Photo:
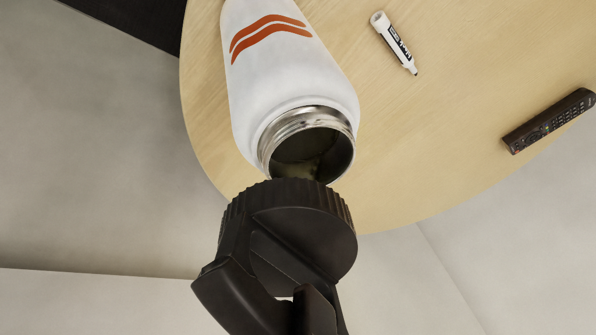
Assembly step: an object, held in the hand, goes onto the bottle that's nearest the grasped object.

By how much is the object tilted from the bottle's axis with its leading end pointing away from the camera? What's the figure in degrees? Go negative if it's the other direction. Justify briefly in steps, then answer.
Leading end at [286, 227]
30 mm back along its center line: [289, 275]
If it were straight, that would be at [299, 280]
The difference has a component of 5.8 px toward the camera
At about 0.93 px/mm, that's 5.8 / 0.93 = 6.2 mm
Its rear end leans asin(6.2 / 30) = 12° that way, so its leading end points away from the camera
Final answer: 12

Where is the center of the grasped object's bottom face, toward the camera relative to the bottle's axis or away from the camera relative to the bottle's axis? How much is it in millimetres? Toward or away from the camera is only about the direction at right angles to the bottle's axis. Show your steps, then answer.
Leading end at [286, 227], bottle at [311, 163]
Gap along the axis ≈ 36.3 mm
Pushed straight on, it lands at [275, 178]
Its miss has a component of 4.2 px away from the camera
Scale that way ≈ 1.1 px/mm
Offset = 4.2 / 1.1 = 3.8 mm
Final answer: away, 3.8 mm

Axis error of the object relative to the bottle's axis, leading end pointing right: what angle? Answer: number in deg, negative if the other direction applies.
7

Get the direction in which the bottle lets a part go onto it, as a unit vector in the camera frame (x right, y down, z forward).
[-0.22, -0.70, 0.68]

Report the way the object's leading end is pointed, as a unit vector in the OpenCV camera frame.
[-0.07, -0.57, 0.82]
